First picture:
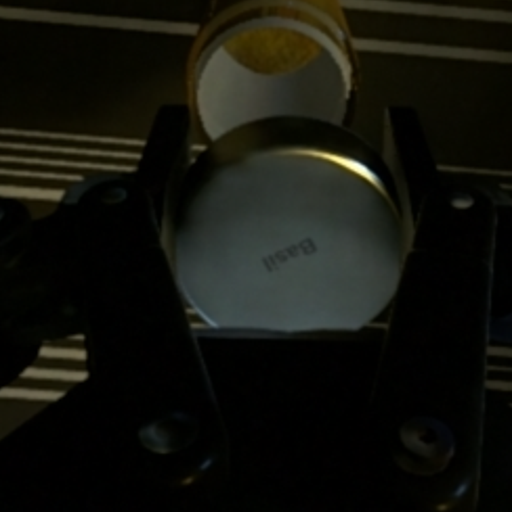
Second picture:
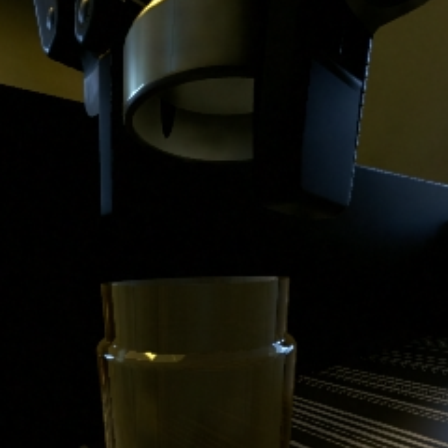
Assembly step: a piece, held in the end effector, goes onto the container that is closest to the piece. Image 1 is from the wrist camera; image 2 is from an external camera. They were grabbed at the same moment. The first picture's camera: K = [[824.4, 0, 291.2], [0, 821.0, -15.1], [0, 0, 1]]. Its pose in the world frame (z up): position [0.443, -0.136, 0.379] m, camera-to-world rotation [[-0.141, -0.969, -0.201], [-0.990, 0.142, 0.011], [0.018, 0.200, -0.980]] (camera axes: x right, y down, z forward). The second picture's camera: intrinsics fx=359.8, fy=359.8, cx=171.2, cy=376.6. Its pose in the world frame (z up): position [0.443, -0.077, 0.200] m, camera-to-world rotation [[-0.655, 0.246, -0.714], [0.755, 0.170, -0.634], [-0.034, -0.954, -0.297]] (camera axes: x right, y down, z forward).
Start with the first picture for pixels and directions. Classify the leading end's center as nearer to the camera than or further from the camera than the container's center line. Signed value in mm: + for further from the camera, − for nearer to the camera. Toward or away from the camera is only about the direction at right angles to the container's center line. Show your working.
The first picture: leading end at (288, 214), container at (272, 83)
The second picture: leading end at (225, 131), container at (194, 333)
Let g be the gap along the axis, d the offset away from the first picture's camera, and s the offset to the right in the first picture
s ≈ 3.2 mm
In the first picture it looks 26.0 mm out along the axis: 0.31 g + 0.95 d - 0.02 s = 26.0
In the second picture it looks 43.4 mm out along the axis: 0.98 g + 0.13 d + 0.13 s = 43.4
Solving: g = 42.0 mm, d = 13.7 mm
=> 13.7

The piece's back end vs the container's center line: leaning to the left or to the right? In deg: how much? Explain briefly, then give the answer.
Leading end at (288, 214)
10 mm back along its center line: (289, 244)
If it were straight, that would be at (289, 239)
The difference has a component of 0.2 px to the right
At about 5.33 px/mm, that's 0.2 / 5.33 = 0.0 mm
Its back end leans asin(0.0 / 10) = 0° that way
=> 0°

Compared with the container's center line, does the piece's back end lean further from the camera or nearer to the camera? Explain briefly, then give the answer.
Leading end at (288, 214)
10 mm back along its center line: (289, 244)
If it were straight, that would be at (289, 239)
The difference has a component of 4.9 px further from the camera
At about 4.87 px/mm, that's 4.9 / 4.87 = 1.0 mm
Its back end leans asin(1.0 / 10) = 6° that way, so its leading end points nearer to the camera
=> Further

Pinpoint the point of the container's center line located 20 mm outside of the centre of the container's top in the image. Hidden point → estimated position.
(272, 111)

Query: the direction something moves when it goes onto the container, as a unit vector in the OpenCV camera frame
[-0.02, -0.20, 0.98]

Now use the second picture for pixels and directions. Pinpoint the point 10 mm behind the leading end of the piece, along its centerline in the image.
(229, 77)

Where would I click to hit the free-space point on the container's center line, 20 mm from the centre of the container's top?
(193, 236)

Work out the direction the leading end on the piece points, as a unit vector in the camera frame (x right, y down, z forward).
[-0.04, 0.97, 0.23]

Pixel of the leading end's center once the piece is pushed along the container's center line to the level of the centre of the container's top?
(224, 323)

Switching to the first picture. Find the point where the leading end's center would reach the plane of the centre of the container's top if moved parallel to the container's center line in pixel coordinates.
(285, 134)

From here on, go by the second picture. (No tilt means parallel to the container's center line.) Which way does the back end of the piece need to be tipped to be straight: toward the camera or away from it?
The back end needs to be tipped toward the camera.

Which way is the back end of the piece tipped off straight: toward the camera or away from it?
The back end is tipped away from the camera.
